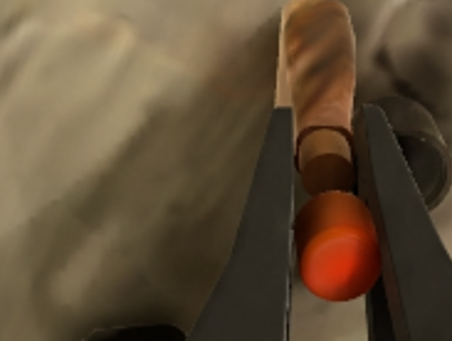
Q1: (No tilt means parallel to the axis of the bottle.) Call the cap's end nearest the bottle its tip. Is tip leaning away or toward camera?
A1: away
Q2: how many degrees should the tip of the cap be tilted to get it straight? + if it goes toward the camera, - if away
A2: +6°
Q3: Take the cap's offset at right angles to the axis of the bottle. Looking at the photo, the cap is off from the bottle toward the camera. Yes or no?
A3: No
